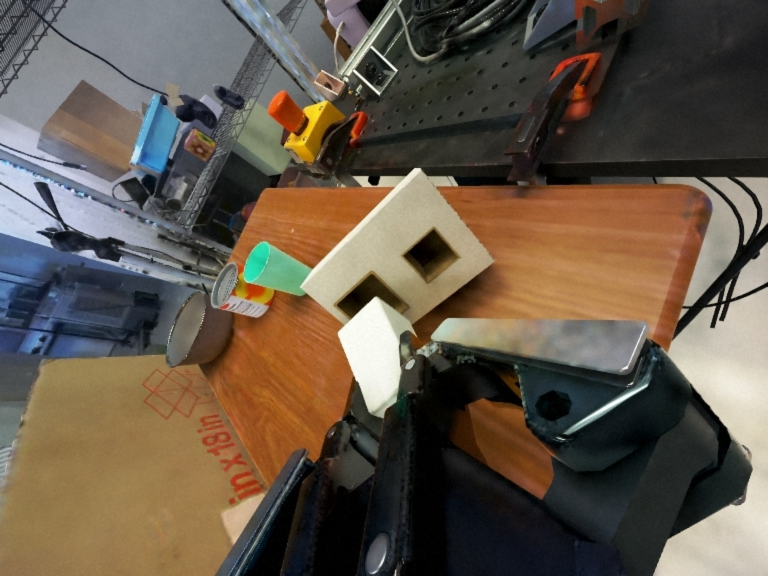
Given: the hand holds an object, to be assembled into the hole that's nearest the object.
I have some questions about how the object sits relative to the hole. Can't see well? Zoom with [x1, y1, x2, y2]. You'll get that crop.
[300, 230, 480, 410]
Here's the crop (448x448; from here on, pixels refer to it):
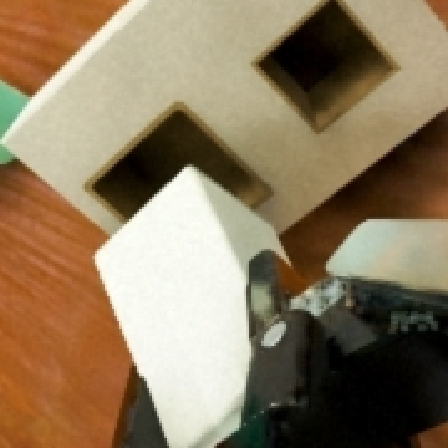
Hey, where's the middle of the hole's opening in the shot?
(178, 189)
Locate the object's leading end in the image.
(184, 238)
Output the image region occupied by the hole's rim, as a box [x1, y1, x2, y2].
[89, 107, 267, 263]
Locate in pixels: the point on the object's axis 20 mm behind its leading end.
(209, 293)
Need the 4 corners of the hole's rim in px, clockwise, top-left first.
(89, 187), (178, 107), (267, 192), (177, 263)
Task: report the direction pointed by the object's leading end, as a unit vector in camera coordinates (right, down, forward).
[-0.32, -0.54, 0.78]
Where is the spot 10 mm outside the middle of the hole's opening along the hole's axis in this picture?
(176, 207)
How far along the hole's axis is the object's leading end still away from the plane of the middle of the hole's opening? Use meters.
0.0198 m
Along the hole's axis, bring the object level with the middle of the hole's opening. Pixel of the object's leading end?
(188, 200)
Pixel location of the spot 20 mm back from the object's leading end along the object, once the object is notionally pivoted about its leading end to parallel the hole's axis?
(180, 285)
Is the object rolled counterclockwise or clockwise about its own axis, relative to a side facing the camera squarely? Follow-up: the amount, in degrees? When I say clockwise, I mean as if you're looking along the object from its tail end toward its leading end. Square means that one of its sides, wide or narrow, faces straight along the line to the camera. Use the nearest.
25.0° counterclockwise
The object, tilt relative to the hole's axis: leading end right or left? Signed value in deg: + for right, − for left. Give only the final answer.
-20.3
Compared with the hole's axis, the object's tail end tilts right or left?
right
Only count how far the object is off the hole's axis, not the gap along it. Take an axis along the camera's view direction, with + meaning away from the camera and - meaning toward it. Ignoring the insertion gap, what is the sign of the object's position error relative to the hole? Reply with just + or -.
+
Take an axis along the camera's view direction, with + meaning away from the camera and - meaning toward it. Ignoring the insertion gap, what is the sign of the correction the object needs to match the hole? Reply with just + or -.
-
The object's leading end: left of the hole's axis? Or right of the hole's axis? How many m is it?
0.0031 m right
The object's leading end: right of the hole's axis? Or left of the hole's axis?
right
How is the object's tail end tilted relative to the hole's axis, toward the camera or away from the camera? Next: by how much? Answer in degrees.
7.5° away
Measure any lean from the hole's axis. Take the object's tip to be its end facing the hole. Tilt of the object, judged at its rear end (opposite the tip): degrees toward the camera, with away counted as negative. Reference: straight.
-7.5°
